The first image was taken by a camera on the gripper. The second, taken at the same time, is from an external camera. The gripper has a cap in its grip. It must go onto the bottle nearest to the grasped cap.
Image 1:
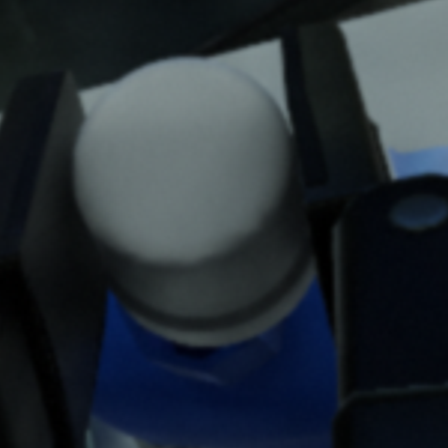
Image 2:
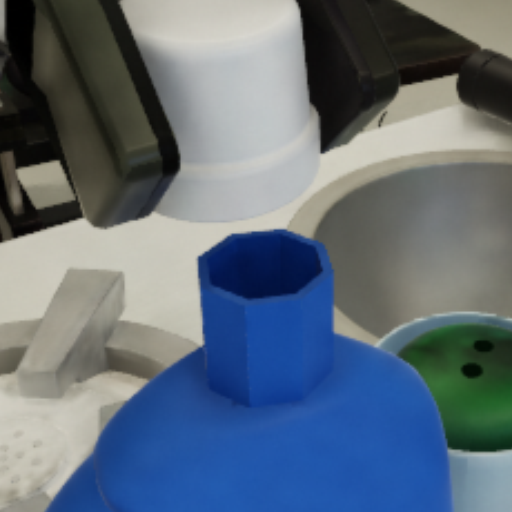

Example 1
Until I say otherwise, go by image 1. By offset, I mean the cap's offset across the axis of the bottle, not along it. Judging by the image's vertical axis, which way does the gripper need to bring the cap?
Down
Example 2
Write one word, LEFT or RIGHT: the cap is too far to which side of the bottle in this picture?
RIGHT
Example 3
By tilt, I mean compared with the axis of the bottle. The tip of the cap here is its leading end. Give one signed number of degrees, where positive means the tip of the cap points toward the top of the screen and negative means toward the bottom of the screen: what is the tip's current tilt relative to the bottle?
-6
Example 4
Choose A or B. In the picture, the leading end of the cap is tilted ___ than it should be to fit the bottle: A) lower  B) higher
A
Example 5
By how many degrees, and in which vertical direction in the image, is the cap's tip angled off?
6° down
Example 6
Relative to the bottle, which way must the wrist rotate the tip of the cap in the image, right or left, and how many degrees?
Right, 3 degrees
